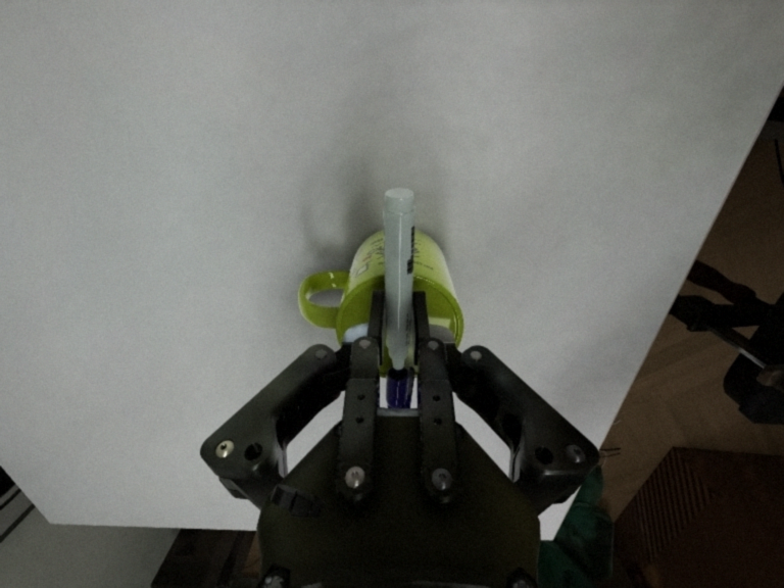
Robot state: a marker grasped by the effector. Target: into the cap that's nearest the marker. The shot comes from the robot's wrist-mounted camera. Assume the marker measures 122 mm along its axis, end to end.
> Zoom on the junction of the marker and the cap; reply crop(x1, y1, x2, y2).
crop(340, 330, 450, 440)
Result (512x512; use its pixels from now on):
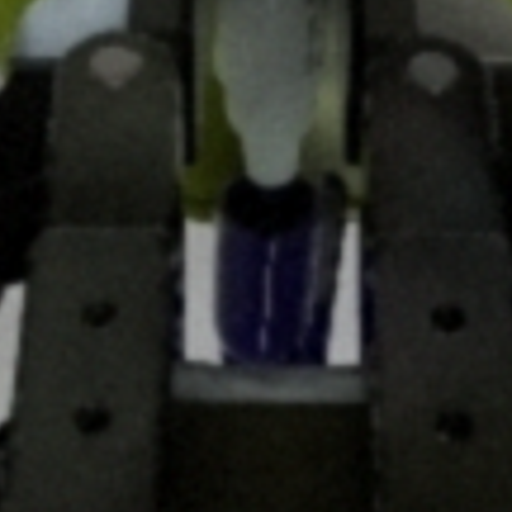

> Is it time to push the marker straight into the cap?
No. Swing the marker's tail end 3° right and 10° farther from the camera, pivoting on its leading end. Then slide it straight in.

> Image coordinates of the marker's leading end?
[271, 200]

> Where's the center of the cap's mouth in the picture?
[269, 201]

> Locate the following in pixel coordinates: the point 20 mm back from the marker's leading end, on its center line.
[271, 105]

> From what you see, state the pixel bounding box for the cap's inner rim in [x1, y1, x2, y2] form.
[224, 171, 314, 233]

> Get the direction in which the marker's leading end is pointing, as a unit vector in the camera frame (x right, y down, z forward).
[0.01, 0.79, 0.61]

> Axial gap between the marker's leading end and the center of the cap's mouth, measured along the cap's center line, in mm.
1.7 mm

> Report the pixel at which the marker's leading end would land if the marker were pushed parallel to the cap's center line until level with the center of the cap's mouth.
[270, 209]
